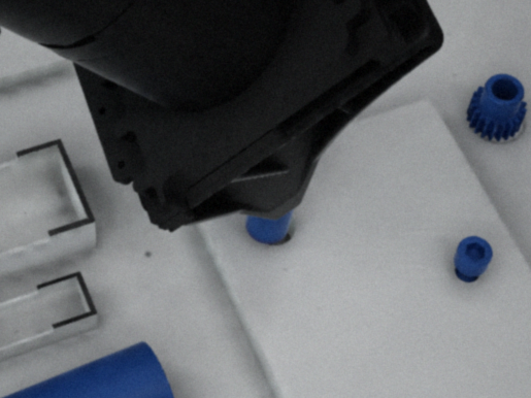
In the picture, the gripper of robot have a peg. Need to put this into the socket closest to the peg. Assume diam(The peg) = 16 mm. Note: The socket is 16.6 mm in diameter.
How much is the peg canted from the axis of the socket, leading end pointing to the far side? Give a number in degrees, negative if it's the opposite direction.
-2
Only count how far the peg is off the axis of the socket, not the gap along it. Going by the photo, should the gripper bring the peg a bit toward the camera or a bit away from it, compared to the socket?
A bit away from the camera, 2 mm.
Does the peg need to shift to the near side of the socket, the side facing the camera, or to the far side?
far
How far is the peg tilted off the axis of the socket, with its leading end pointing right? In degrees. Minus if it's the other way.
-3
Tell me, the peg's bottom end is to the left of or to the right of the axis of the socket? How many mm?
2 mm left
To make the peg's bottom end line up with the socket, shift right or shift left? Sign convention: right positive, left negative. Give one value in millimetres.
2
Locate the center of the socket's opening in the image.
(273, 225)
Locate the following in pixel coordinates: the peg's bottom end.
(266, 226)
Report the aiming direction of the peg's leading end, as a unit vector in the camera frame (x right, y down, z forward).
[-0.10, 0.52, 0.85]
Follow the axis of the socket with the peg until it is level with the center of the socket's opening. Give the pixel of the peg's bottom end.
(266, 230)
